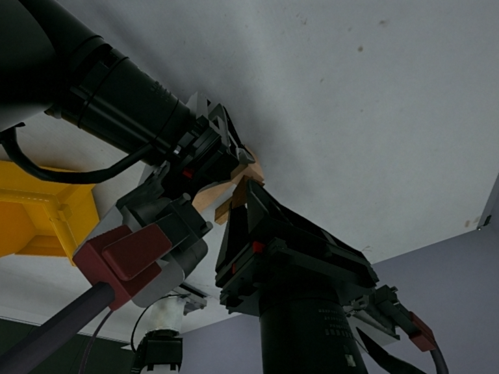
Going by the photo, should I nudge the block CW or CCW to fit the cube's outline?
Nudge it 18° CW.
